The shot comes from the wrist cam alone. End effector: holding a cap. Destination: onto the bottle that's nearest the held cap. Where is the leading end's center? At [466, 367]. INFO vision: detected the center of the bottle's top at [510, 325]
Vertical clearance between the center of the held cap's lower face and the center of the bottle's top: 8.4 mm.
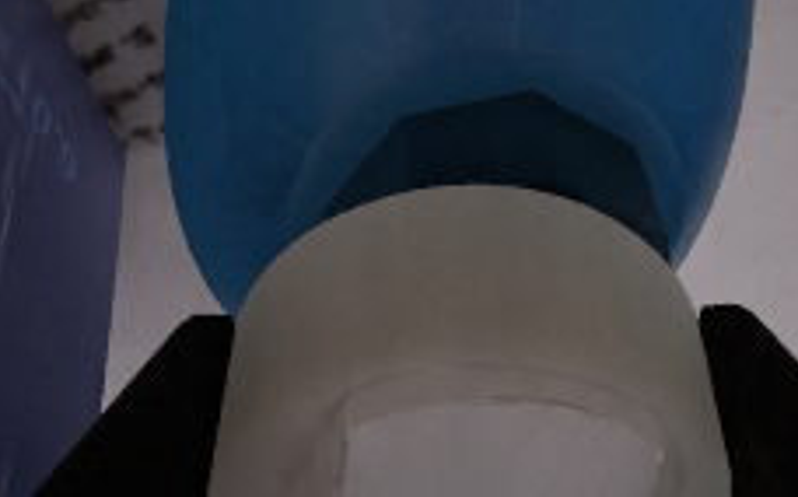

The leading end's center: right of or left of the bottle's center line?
left
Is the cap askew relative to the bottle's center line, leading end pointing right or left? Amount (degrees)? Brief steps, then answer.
Leading end at [466, 367]
10 mm back along its center line: [469, 494]
If it were straight, that would be at [487, 489]
The difference has a component of 18.5 px left
At about 16.44 px/mm, that's 18.5 / 16.44 = 1.1 mm
Its rear end leans asin(1.1 / 10) = 6° that way, so its leading end points right
So: right, 6°
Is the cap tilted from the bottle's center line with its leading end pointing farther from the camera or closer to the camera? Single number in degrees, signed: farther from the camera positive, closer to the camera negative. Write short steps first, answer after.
Leading end at [466, 367]
10 mm back along its center line: [469, 494]
If it were straight, that would be at [487, 489]
The difference has a component of 1.8 px farther from the camera
At about 11.61 px/mm, that's 1.8 / 11.61 = 0.2 mm
Its rear end leans asin(0.2 / 10) = 1° that way, so its leading end points closer to the camera
So: -1
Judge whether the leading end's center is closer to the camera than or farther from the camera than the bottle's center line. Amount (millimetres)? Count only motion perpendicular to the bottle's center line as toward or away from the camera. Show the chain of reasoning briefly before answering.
Leading end at [466, 367], bottle at [510, 325]
Gap along the axis ≈ 8.4 mm
Pushed straight on, it lands at [451, 280]
Its miss has a component of 57.2 px closer to the camera
Scale that way ≈ 10.5 px/mm
Offset = 57.2 / 10.5 = 5.4 mm
So: closer, 5.4 mm
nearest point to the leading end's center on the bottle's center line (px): [529, 414]
